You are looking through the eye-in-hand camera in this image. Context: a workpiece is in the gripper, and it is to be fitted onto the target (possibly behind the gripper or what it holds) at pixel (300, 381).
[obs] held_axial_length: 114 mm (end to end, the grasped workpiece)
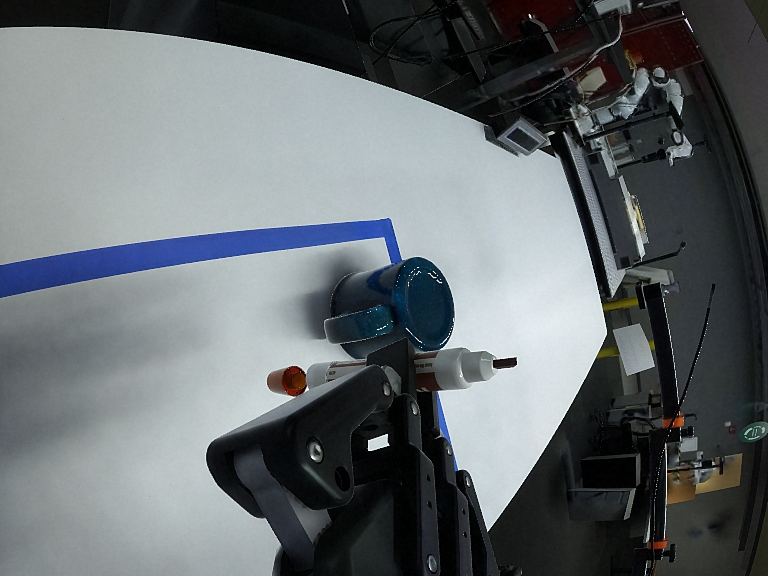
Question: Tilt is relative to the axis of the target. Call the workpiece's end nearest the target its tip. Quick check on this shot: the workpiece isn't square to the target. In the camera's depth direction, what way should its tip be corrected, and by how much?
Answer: Away from the camera, 4.4°
